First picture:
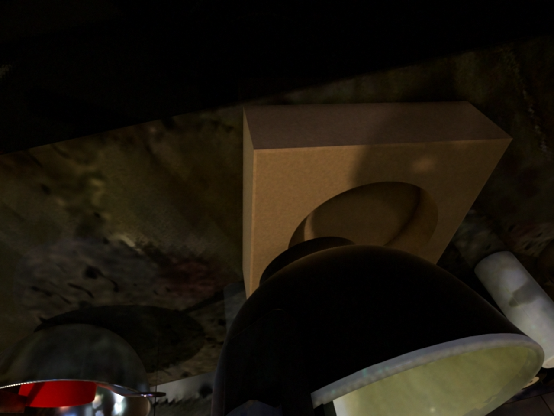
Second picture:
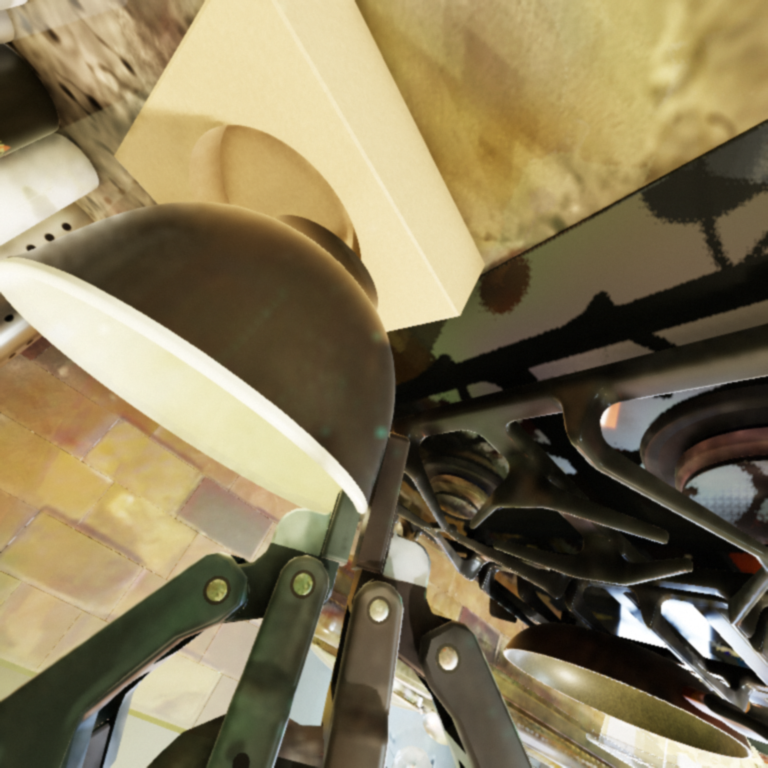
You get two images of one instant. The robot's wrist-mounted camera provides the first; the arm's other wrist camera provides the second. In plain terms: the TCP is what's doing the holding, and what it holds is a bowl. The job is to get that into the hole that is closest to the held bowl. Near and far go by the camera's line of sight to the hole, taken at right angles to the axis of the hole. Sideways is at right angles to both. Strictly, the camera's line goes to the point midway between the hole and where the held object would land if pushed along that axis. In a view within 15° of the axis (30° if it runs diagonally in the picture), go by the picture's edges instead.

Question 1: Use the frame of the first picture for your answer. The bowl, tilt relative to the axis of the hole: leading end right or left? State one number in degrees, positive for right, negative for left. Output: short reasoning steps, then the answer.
Leading end at (311, 275)
50 mm back along its center line: (357, 382)
If it were straight, that would be at (346, 386)
The difference has a component of 12.4 px right
At about 2.71 px/mm, that's 12.4 / 2.71 = 4.6 mm
Its tail end leans asin(4.6 / 50) = 5° that way, so its leading end points left
Answer: -5

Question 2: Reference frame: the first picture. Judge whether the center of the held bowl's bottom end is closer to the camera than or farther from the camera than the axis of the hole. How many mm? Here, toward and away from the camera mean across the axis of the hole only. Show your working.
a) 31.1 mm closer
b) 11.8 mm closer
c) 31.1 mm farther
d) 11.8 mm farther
The first picture: leading end at (311, 275), hole at (362, 242)
The second picture: leading end at (317, 277), hole at (274, 234)
Let g be the gap along the axis, d the offset away from the first picture's camera, and s the offset to the right in the first picture
s ≈ -30.9 mm
In the first picture it looks 4.7 mm out along the axis: 0.82 g + 0.58 d + 0.05 s = 4.7
In the second picture it looks 20.9 mm across the axis (down is positive): -0.96 d + 0.29 s = 20.9
Solving: g = 29.6 mm, d = -31.1 mm
Answer: a
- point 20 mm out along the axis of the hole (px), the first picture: (376, 269)
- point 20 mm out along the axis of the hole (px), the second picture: (249, 258)
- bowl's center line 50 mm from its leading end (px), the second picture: (234, 378)
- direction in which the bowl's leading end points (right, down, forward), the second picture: [0.46, -0.76, 0.45]
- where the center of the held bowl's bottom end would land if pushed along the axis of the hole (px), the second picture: (354, 234)
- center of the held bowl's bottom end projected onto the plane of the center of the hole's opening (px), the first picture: (297, 229)
